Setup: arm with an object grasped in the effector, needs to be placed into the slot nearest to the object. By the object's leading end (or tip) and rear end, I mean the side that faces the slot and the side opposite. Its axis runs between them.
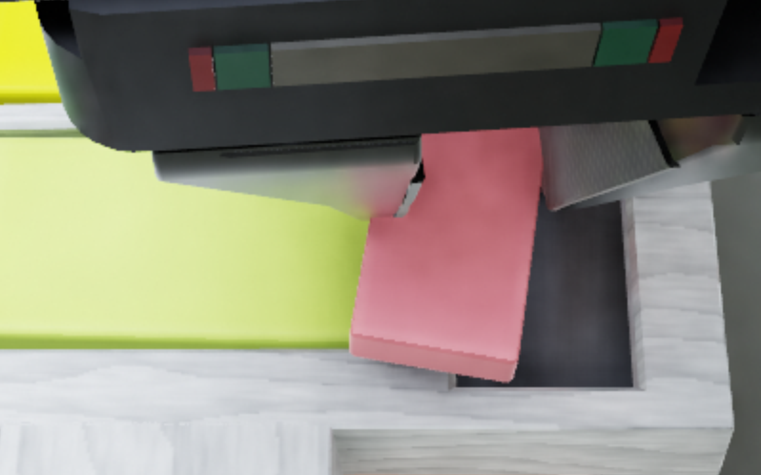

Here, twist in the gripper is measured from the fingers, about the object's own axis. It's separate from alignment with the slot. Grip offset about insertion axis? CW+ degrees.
+14°
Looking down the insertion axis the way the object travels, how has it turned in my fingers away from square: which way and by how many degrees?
Clockwise, 14 degrees
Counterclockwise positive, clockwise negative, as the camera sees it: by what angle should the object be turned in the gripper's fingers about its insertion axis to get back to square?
14°
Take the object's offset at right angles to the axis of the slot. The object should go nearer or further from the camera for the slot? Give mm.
Further, 1.7 mm.
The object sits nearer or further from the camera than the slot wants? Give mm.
Nearer, 1.7 mm.
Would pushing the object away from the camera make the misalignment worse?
No
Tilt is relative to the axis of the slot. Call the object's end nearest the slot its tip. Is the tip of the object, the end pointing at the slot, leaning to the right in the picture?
No
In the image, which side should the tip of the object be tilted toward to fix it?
Right
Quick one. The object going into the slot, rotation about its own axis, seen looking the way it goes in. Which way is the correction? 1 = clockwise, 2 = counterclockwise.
2
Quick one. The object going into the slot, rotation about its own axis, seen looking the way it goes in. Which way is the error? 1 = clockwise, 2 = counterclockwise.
1
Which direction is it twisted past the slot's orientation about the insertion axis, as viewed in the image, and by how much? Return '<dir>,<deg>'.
clockwise,8
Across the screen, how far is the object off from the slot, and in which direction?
10.2 mm to the left
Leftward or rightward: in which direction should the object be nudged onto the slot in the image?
Rightward
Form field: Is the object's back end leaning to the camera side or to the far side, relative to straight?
The back end leans 2° to the camera side.
